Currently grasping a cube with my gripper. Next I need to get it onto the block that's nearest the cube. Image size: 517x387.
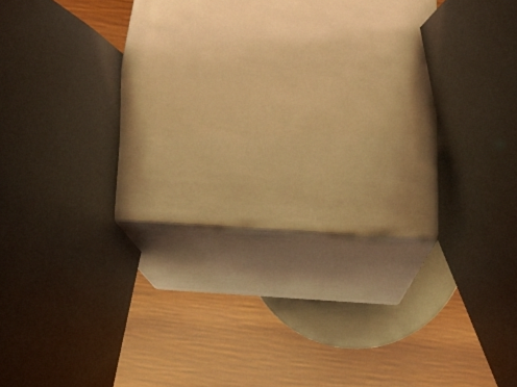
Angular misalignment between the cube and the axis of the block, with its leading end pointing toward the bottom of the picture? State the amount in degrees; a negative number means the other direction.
17.6

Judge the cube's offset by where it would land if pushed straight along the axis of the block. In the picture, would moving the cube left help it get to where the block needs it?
No

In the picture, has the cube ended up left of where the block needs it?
Yes

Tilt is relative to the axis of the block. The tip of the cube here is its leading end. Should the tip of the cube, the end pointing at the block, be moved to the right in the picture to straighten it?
No

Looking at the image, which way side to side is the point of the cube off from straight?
Right

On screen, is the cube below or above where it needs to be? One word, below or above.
above

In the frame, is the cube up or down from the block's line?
It's up from the line in the frame.

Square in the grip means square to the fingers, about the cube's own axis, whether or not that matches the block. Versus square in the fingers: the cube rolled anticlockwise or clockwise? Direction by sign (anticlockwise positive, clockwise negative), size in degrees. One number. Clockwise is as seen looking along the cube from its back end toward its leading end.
-9.0
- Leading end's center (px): [285, 187]
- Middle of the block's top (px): [356, 231]
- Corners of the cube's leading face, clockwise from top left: [184, 84], [402, 96], [401, 306], [153, 290]
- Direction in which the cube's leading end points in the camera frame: [0.02, 0.40, 0.91]
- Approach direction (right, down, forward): [-0.03, 0.11, 0.99]

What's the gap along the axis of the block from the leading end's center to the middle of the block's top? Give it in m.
Can't tell exactly from nearly end-on: about 0.0000 to 0.0090 m. A look from the side would help.
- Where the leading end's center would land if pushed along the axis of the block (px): [284, 189]
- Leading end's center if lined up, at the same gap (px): [361, 232]
